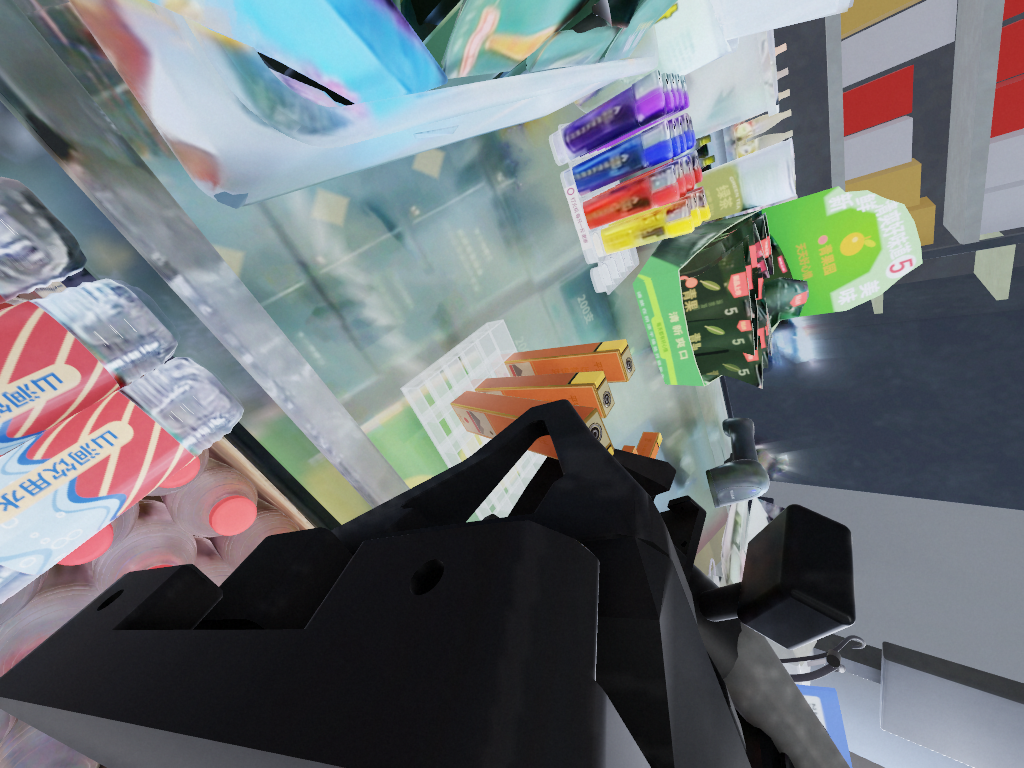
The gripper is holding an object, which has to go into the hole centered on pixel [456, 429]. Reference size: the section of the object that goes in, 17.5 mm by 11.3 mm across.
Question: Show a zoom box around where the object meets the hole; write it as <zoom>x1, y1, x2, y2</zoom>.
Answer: <zoom>390, 330, 550, 490</zoom>
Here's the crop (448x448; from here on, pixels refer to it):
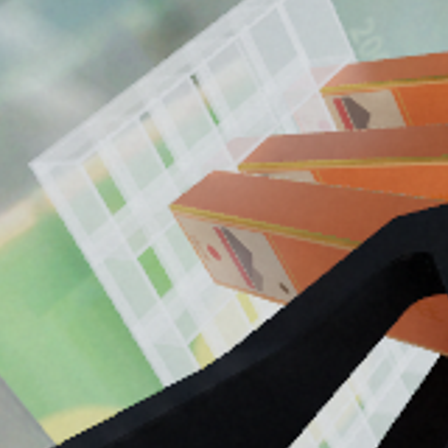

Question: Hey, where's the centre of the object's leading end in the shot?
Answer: [214, 226]

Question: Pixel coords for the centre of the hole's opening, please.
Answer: [186, 277]

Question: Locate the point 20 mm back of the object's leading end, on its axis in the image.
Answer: [277, 240]

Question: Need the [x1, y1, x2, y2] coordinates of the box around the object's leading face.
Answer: [165, 167, 260, 285]

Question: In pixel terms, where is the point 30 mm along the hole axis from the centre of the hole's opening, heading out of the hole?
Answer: [310, 286]

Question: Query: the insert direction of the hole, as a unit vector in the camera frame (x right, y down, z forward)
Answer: [-0.75, 0.03, 0.66]

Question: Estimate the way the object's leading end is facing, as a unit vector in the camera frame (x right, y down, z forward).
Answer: [-0.60, -0.05, 0.80]

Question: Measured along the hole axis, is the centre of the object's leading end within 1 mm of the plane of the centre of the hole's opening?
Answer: No

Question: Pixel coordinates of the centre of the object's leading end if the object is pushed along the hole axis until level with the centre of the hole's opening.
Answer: [192, 226]

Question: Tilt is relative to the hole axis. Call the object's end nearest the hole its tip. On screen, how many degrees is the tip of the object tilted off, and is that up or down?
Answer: 6°, up

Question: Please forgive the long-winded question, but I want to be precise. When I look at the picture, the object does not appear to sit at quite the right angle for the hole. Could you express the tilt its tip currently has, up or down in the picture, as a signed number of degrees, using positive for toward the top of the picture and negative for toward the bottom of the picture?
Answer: +6°

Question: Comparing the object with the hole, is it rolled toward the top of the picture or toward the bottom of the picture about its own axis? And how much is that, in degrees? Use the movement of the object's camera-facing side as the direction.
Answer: 1° down

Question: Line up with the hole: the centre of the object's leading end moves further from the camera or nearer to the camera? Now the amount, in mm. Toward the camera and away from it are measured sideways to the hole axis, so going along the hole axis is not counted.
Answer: 1 mm nearer

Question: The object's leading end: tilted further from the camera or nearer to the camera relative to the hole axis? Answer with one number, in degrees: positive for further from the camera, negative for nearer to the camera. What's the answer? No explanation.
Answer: 11
